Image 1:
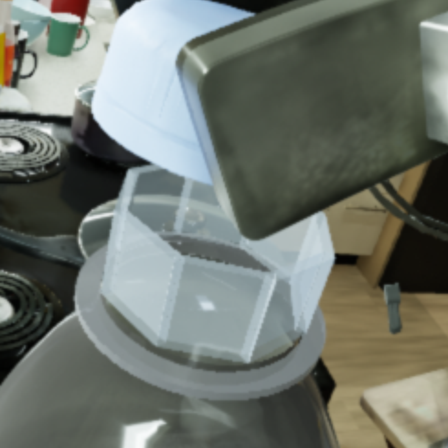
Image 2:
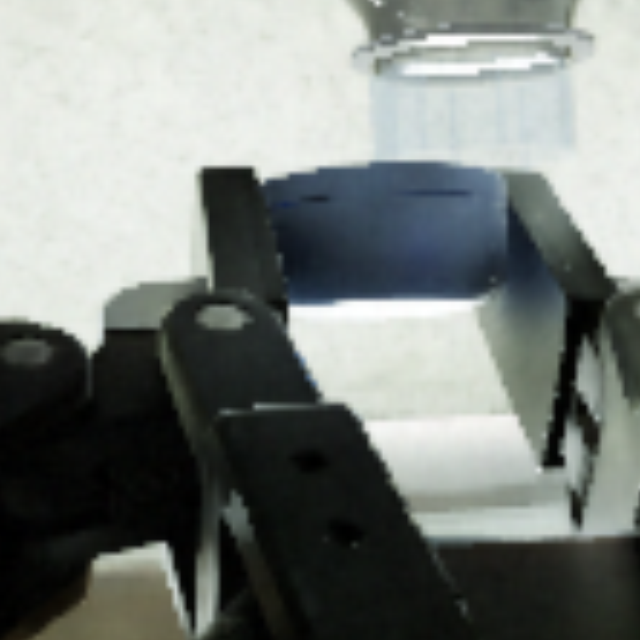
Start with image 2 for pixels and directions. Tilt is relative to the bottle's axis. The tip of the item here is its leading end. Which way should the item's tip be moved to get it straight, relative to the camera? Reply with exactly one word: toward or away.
toward

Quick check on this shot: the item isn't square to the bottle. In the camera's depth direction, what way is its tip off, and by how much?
Away from the camera, 4°

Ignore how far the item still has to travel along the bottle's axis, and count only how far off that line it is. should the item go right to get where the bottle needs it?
yes

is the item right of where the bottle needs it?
no

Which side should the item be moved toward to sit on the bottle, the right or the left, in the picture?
right

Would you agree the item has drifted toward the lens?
Yes
